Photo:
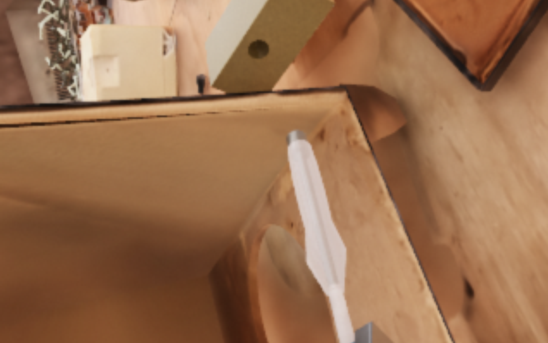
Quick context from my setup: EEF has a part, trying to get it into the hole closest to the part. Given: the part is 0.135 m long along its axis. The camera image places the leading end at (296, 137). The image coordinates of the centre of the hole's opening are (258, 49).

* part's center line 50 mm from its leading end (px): (319, 227)
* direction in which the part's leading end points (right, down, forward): [-0.16, -0.65, 0.74]
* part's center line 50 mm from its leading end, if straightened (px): (323, 228)
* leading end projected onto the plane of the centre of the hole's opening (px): (269, 46)

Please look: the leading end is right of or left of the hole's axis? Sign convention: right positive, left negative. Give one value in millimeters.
5.8

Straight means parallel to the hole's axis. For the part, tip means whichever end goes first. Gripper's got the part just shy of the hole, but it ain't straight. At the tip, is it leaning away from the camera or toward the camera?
Away

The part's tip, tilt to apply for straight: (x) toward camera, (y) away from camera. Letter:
x
